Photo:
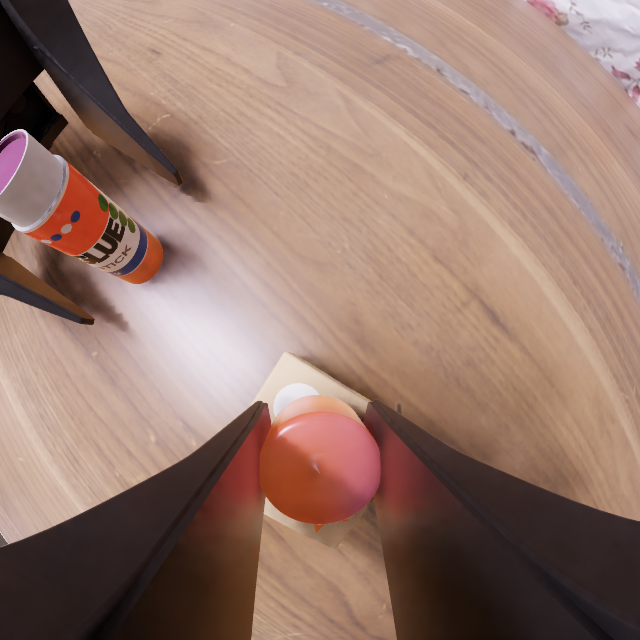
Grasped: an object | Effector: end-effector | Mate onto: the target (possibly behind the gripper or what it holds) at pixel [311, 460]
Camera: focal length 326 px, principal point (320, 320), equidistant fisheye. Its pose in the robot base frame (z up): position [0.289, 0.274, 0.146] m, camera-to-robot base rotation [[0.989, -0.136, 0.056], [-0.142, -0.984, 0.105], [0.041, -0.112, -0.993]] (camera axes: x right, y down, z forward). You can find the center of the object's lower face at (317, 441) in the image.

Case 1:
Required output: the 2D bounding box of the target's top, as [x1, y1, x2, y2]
[203, 349, 420, 551]
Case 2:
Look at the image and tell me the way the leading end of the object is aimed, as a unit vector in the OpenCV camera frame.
[-0.04, 0.09, 1.00]
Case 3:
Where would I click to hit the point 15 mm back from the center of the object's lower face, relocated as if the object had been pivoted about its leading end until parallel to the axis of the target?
(319, 456)
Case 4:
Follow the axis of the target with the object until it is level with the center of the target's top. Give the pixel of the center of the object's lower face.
(316, 437)
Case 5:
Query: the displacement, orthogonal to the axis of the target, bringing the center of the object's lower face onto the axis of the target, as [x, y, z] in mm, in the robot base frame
[-2.7, -7.2, 0.0]
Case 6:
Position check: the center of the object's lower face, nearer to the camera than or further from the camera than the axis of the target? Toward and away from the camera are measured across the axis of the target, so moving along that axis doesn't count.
Nearer
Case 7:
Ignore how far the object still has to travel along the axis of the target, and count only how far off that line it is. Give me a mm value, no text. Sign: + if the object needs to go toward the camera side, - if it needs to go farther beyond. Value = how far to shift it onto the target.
-7.4
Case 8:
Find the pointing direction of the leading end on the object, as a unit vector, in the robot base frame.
[0.00, 0.02, -1.00]
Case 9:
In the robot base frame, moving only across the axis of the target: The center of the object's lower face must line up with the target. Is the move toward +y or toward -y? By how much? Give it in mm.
7.2 mm -y
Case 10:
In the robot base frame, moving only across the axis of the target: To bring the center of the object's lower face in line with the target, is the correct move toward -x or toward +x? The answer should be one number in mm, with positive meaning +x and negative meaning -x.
-2.7
